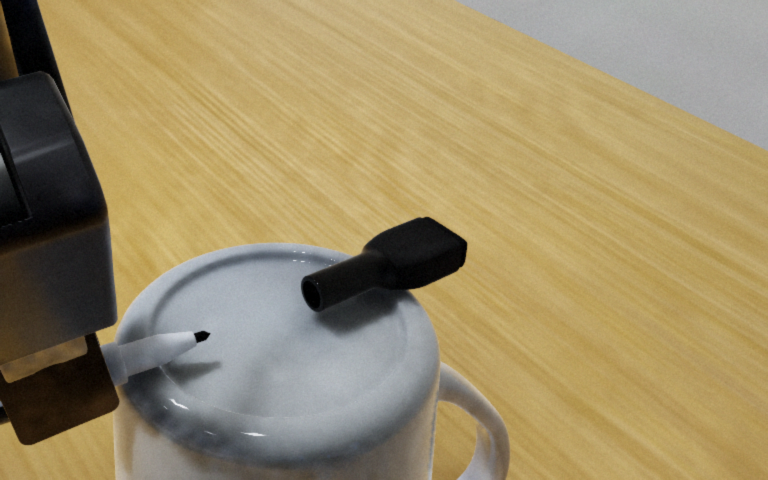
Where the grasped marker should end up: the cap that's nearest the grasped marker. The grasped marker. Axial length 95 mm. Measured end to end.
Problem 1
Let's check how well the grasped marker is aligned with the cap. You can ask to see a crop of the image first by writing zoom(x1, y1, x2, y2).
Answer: zoom(60, 130, 410, 480)
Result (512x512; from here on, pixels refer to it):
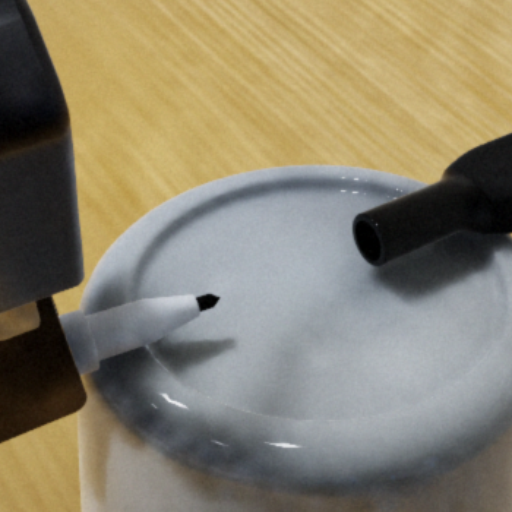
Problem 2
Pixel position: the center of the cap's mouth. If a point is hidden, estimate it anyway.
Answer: (368, 240)
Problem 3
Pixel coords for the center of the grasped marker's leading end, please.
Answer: (220, 297)
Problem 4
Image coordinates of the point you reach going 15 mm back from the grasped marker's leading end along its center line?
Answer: (128, 326)
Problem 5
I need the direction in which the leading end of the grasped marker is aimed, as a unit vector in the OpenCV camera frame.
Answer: [0.87, -0.26, 0.41]
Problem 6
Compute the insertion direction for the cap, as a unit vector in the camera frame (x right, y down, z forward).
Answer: [0.76, -0.31, 0.57]
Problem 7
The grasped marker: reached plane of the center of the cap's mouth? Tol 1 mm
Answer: No
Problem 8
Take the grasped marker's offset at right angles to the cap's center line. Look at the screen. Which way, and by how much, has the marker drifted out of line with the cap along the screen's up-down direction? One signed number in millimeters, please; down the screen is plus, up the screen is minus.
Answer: -0.9 mm
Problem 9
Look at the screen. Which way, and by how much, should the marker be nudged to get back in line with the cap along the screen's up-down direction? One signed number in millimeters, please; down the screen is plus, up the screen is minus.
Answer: +0.9 mm
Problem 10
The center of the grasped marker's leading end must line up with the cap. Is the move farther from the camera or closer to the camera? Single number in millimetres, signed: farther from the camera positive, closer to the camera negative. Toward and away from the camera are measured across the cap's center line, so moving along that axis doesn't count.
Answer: -2.2
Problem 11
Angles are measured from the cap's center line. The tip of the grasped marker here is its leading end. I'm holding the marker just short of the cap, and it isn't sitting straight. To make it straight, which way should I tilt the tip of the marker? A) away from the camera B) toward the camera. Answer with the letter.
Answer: A
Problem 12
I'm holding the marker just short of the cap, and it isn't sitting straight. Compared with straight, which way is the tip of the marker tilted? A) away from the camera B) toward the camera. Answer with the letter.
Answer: B
